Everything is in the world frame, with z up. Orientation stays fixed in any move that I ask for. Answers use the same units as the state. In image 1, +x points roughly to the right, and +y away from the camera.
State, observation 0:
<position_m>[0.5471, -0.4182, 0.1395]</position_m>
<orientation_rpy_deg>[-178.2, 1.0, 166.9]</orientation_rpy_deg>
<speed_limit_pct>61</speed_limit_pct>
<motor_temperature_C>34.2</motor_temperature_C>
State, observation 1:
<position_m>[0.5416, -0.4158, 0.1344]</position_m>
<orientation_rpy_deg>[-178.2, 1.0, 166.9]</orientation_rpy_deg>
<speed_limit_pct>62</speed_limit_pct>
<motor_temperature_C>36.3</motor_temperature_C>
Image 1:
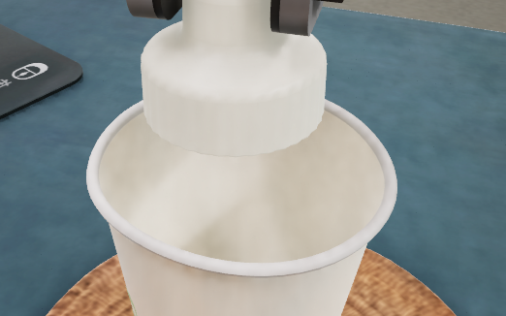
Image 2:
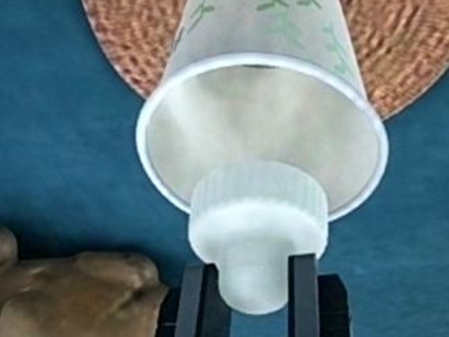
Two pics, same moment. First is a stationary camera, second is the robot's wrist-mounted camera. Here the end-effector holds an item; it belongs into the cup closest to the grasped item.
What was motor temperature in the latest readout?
36.3 C
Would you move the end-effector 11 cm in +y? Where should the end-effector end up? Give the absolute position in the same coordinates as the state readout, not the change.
[0.5416, -0.3058, 0.1344]
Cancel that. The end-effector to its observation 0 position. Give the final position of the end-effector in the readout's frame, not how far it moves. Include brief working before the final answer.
Now at [0.5416, -0.4158, 0.1344]
Move by [0.0055, -0.0024, 0.0051]
x: 0.5416 + 0.0055 = 0.5471
y: -0.4158 - 0.0024 = -0.4182
z: 0.1344 + 0.0051 = 0.1395
Answer: [0.5471, -0.4182, 0.1395]
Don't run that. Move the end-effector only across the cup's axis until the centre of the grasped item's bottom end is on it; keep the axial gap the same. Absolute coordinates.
[0.5441, -0.4139, 0.1344]
